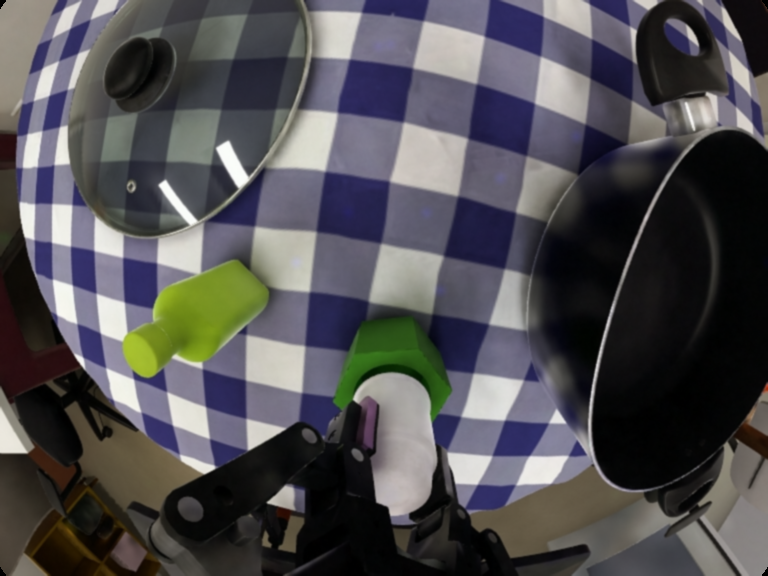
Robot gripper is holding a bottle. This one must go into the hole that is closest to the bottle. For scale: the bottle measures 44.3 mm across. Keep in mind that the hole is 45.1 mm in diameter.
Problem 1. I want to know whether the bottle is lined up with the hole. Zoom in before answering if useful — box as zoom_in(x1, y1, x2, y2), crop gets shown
zoom_in(270, 280, 520, 530)
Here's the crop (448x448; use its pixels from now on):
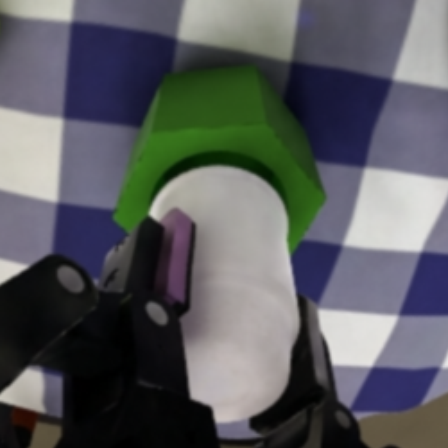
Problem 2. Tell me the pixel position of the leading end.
(217, 227)
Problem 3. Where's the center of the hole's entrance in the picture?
(218, 211)
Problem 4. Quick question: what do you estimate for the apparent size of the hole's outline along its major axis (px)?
139
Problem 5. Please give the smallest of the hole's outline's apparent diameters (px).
113
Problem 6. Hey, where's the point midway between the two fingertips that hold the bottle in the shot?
(225, 274)
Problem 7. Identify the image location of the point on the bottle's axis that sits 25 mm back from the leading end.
(218, 272)
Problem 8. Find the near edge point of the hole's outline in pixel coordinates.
(218, 150)
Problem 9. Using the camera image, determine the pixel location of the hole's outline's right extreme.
(288, 209)
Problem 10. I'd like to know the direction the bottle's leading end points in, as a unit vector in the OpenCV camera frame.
[0.01, -0.18, 0.98]
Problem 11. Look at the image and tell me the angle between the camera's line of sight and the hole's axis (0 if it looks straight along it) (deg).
34
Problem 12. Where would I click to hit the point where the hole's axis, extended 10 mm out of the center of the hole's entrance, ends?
(218, 228)
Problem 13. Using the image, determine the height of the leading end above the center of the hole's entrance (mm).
6
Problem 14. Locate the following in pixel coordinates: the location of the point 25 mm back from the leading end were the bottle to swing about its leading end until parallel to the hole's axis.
(217, 277)
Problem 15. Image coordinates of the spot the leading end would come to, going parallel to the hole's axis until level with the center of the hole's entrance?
(217, 216)
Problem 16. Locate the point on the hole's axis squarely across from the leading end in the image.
(218, 221)
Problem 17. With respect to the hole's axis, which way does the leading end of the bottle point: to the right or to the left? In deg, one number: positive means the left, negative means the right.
0
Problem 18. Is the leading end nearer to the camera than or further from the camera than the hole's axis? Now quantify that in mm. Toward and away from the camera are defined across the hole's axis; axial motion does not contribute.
2 mm further
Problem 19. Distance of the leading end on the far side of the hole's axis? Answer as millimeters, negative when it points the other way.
+2
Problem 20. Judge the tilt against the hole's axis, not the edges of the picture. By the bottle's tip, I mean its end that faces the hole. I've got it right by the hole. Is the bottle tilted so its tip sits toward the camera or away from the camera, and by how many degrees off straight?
Tip away from the camera, 4°
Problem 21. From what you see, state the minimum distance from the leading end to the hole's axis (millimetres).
2
